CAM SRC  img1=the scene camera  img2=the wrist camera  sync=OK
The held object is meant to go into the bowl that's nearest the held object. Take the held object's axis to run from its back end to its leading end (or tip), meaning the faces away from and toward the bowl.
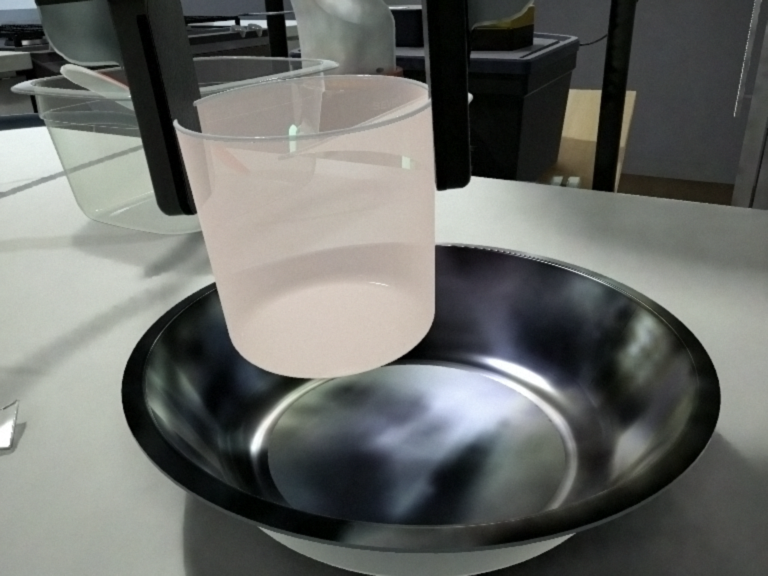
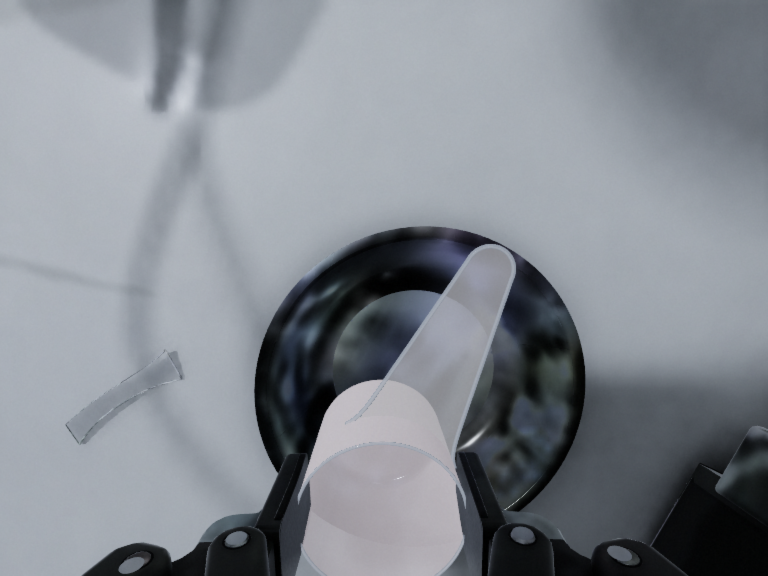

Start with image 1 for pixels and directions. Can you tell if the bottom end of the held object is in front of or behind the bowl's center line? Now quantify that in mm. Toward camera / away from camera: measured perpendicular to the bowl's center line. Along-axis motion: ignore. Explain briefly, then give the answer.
Image 1: leading end at (333, 324), bowl at (415, 336)
Image 2: leading end at (380, 431), bowl at (424, 394)
Let g be the gap along the axis, d the offset away from image 1's camera, and s the offset to the right in image 1
s ≈ -18.3 mm
In image 1 it looks 2.5 mm out along the axis: 0.88 g + 0.48 d + 0.03 s = 2.5
In image 2 it looks 6.4 mm out along the axis: 0.39 g - 0.86 d + 0.32 s = 6.4
Solving: g = 9.0 mm, d = -10.2 mm
So: in front, 10.2 mm
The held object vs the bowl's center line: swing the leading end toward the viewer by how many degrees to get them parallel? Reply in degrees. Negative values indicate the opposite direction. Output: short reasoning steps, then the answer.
If it were straight, the held object would be seen about 63° from end-on
It's seen about 59° from end-on
Its back end leans 63 - 59 = 4° toward the viewer, so its leading end points away from the viewer
So: 4
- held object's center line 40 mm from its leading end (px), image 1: (310, 144)
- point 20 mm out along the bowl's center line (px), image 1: (414, 258)
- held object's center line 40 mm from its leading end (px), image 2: (381, 502)
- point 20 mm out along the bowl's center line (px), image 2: (433, 415)
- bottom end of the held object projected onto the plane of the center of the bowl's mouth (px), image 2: (379, 421)
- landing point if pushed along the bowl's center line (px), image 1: (335, 360)
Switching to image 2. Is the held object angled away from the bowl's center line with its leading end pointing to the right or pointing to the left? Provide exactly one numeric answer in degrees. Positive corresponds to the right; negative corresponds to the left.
4
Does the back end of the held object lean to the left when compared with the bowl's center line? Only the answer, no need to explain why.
yes
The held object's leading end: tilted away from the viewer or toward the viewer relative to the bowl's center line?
toward
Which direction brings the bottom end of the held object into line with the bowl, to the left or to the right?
right
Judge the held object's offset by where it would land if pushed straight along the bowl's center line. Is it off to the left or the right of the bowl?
left
